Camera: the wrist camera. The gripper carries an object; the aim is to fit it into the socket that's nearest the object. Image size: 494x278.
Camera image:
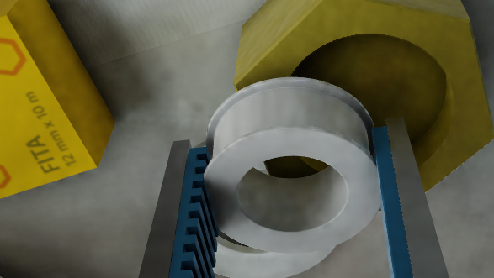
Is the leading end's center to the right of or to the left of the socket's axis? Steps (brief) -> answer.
Leading end at [290, 142], socket at [366, 112]
Gap along the axis ≈ 4.0 mm
Pushed straight in, it lands at [290, 132]
Its miss has a component of 77.0 px to the left
Scale that way ≈ 4.58 px/mm
Offset = 77.0 / 4.58 = 16.8 mm
Final answer: left

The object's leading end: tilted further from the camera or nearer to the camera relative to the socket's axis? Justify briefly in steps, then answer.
Leading end at [290, 142]
10 mm back along its center line: [291, 175]
If it were straight, that would be at [290, 169]
The difference has a component of 7.5 px further from the camera
At about 4.03 px/mm, that's 7.5 / 4.03 = 1.9 mm
Its back end leans asin(1.9 / 10) = 11° that way, so its leading end points nearer to the camera
Final answer: nearer

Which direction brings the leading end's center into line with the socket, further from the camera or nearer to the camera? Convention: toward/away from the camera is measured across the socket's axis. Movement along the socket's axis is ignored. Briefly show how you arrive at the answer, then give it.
Leading end at [290, 142], socket at [366, 112]
Gap along the axis ≈ 4.0 mm
Pushed straight in, it lands at [290, 132]
Its miss has a component of 15.1 px further from the camera
Scale that way ≈ 3.9 px/mm
Offset = 15.1 / 3.9 = 3.9 mm
Final answer: nearer

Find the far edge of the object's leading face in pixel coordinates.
[297, 199]

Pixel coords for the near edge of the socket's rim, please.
[363, 33]

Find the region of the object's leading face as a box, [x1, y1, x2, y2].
[206, 76, 375, 199]

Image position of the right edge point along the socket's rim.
[454, 106]

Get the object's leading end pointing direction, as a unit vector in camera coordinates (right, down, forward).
[0.00, -0.61, 0.79]
